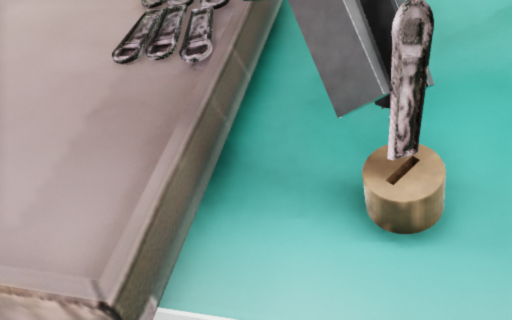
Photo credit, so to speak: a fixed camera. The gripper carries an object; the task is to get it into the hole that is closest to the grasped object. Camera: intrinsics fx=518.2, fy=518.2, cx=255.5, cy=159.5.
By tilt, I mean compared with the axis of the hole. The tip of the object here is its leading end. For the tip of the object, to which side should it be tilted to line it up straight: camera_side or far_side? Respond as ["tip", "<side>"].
["tip", "far_side"]

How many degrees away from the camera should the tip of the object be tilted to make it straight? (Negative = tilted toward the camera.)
31°

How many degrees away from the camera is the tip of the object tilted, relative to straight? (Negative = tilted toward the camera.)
-31°

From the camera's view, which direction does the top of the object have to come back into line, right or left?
Left

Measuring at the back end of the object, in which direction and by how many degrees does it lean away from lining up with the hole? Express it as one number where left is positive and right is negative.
-6°
